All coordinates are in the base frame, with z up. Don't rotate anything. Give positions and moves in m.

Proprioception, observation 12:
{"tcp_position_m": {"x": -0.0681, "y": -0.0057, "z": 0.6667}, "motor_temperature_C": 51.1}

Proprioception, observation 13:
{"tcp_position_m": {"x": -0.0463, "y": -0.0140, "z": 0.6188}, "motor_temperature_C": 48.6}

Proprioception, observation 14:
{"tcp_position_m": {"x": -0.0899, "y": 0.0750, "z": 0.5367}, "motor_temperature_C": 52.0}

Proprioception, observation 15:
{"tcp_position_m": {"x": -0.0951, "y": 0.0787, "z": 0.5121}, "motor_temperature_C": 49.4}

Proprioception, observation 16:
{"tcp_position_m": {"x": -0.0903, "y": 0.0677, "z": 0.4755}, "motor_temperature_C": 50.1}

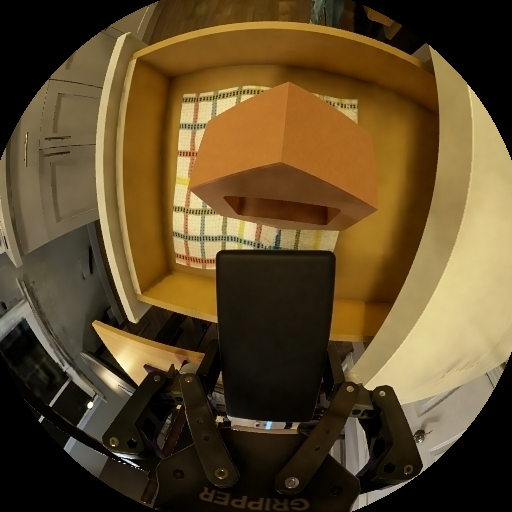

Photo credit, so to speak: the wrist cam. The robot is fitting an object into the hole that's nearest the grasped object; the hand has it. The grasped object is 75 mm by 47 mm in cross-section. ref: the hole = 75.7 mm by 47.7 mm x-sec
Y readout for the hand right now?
0.0677 m
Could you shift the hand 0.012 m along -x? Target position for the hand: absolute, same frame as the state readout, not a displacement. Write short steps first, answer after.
Now at {"x": -0.0903, "y": 0.0677, "z": 0.4755}
Move by {"x": -0.0120, "y": 0.0000, "z": 0.0000}
x: -0.0903 - 0.0120 = -0.1023
y: 0.0677 + 0.0000 = 0.0677
z: 0.4755 + 0.0000 = 0.4755
So: {"x": -0.1023, "y": 0.0677, "z": 0.4755}
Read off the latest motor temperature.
50.1 C
